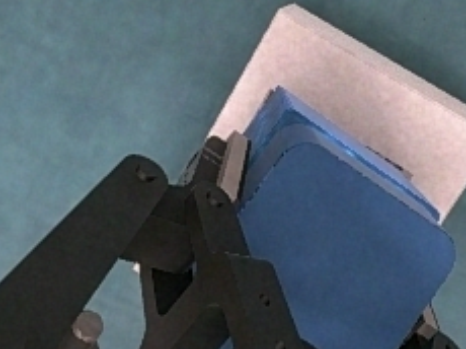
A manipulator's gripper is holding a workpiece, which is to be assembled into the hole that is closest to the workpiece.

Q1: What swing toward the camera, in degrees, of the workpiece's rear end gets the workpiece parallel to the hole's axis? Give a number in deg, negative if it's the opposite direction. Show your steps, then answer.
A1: Leading end at [294, 195]
50 mm back along its center line: [317, 268]
If it were straight, that would be at [267, 275]
The difference has a component of 19.4 px toward the camera
At about 3.26 px/mm, that's 19.4 / 3.26 = 6.0 mm
Its rear end leans asin(6.0 / 50) = 7° that way, so its leading end points away from the camera
=> -7
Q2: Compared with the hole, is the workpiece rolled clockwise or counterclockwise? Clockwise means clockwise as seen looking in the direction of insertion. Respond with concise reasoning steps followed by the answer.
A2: Across its leading end, its midline runs from [246, 263] to [342, 129]
Matched to the hole, that would run from [254, 267] to [334, 124]
So it's rolled about 7° clockwise
=> clockwise
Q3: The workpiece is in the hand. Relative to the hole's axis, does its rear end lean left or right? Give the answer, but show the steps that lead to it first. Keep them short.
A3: Leading end at [294, 195]
50 mm back along its center line: [317, 268]
If it were straight, that would be at [267, 275]
The difference has a component of 45.6 px right
At about 3.55 px/mm, that's 45.6 / 3.55 = 12.8 mm
Its rear end leans asin(12.8 / 50) = 15° that way, so its leading end points left
=> right
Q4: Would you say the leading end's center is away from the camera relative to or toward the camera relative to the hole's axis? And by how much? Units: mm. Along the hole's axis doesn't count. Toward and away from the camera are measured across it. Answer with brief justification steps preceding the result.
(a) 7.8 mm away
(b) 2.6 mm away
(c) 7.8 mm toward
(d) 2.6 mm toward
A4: Leading end at [294, 195], hole at [300, 197]
Gap along the axis ≈ 15.7 mm
Pushed straight in, it lands at [300, 179]
Its miss has a component of 17.6 px toward the camera
Scale that way ≈ 2.26 px/mm
Offset = 17.6 / 2.26 = 7.8 mm
=> c
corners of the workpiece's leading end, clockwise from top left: [278, 83], [403, 173], [311, 303], [178, 220]
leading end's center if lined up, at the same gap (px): [294, 215]
